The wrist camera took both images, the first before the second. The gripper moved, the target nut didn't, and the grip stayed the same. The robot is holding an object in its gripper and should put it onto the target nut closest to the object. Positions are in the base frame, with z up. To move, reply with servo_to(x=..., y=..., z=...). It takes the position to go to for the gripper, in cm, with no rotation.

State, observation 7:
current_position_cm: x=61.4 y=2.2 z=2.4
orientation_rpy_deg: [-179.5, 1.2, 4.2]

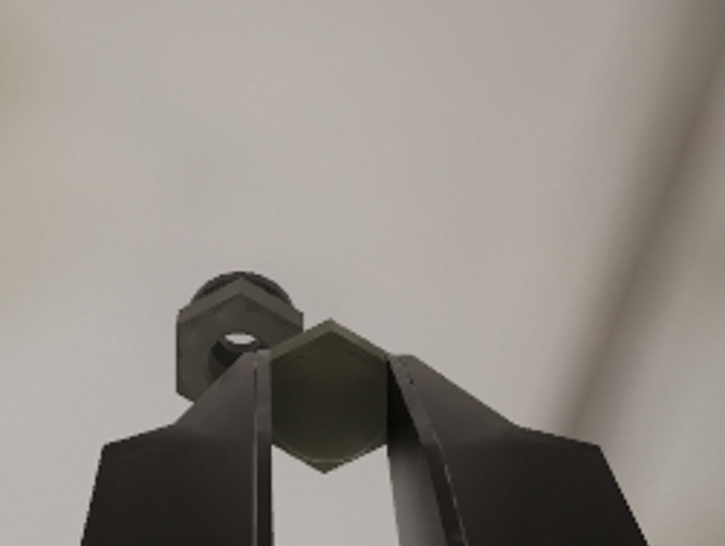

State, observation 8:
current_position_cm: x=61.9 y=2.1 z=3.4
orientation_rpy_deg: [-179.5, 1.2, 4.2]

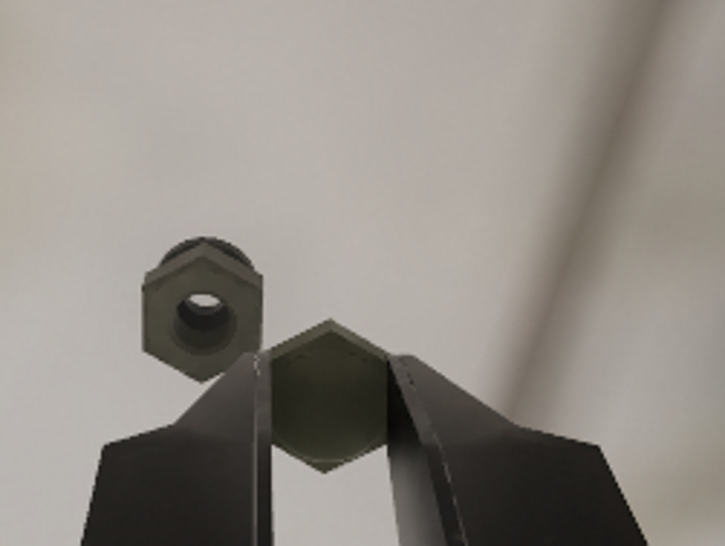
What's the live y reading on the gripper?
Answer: 2.1 cm
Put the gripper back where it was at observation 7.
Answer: servo_to(x=61.4, y=2.2, z=2.4)
